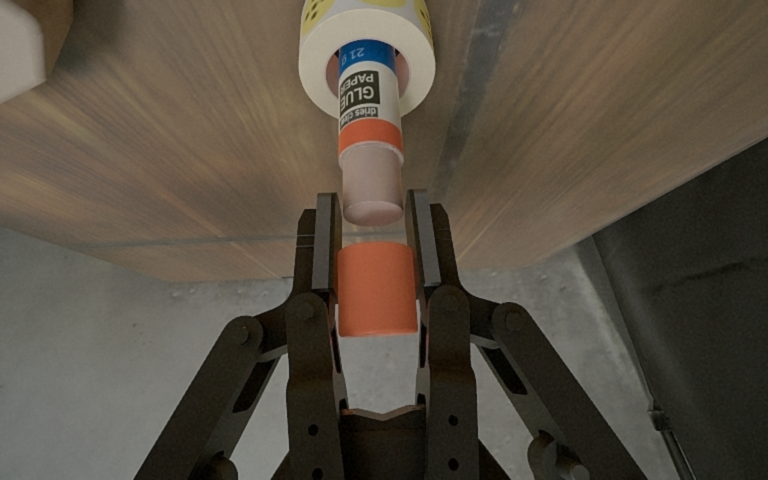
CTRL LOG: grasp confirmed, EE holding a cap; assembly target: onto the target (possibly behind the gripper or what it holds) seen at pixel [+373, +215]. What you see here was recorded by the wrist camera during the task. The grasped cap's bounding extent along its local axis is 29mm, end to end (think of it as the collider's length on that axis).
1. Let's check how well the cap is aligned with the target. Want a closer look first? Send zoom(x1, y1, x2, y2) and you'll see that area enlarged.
zoom(250, 180, 460, 390)
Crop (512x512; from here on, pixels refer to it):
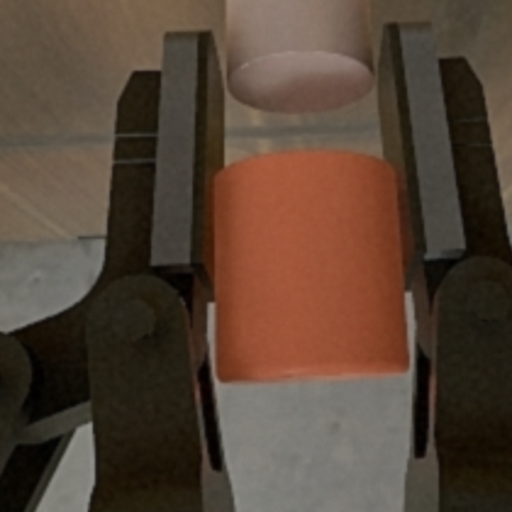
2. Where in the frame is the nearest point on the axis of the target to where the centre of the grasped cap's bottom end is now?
[305, 184]
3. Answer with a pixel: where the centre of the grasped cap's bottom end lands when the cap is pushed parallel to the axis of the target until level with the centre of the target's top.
[301, 78]
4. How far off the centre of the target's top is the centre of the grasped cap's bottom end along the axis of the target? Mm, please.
16.5 mm
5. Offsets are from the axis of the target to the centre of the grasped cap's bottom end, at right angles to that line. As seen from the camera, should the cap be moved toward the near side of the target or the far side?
far
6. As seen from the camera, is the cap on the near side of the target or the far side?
near
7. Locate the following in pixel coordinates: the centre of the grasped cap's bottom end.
[305, 178]
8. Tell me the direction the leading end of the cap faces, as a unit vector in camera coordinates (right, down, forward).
[-0.05, -0.94, 0.32]
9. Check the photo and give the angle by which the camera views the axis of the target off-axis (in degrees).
66
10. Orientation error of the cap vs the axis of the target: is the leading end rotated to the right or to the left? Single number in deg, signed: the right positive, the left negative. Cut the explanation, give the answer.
0
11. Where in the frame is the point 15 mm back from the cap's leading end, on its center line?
[309, 279]
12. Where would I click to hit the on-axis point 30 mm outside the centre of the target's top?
[308, 272]
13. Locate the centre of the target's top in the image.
[301, 86]
